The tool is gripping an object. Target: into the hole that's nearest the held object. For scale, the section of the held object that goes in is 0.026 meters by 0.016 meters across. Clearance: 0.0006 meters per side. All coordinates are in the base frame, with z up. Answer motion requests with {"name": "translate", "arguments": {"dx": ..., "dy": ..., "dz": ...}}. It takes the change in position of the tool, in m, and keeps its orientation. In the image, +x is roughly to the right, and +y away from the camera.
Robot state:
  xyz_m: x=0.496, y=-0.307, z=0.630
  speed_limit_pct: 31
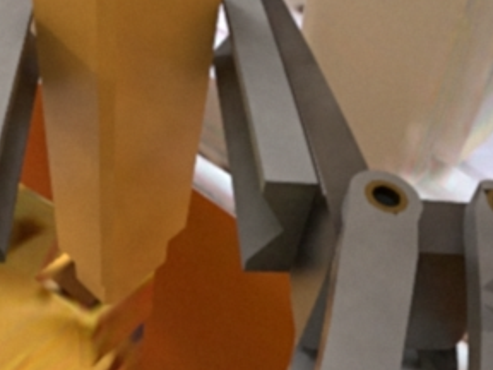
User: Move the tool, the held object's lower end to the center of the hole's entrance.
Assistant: {"name": "translate", "arguments": {"dx": -0.008, "dy": 0.009, "dz": -0.009}}

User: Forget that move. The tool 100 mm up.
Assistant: {"name": "translate", "arguments": {"dx": 0.000, "dy": 0.000, "dz": 0.100}}
